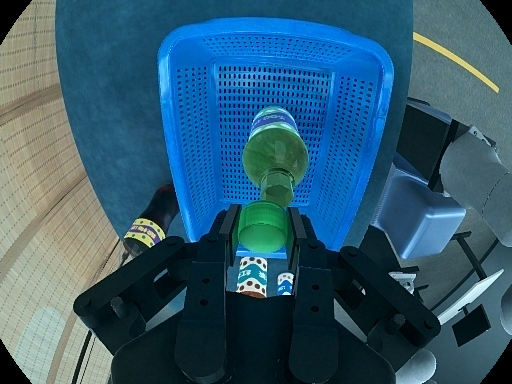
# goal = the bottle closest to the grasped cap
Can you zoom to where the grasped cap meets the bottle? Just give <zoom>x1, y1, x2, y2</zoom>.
<zoom>230, 160, 330, 260</zoom>
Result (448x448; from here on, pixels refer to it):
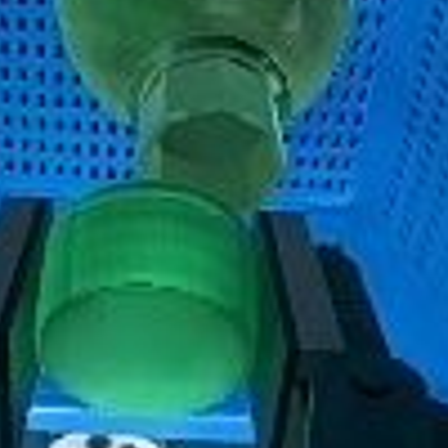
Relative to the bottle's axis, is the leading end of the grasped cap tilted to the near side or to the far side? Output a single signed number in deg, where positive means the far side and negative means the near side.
-3.3
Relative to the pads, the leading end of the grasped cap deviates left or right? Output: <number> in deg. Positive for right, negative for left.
0.5
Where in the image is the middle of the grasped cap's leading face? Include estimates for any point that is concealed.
(150, 259)
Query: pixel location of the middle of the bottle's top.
(212, 165)
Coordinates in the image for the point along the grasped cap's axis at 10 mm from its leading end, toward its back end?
(147, 311)
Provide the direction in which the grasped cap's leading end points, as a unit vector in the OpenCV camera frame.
[0.07, -0.62, 0.78]
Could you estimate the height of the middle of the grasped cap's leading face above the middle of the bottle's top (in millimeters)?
24 mm
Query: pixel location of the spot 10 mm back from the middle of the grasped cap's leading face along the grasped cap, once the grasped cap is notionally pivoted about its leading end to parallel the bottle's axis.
(148, 308)
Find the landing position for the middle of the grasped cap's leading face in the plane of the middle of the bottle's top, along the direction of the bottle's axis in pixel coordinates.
(155, 161)
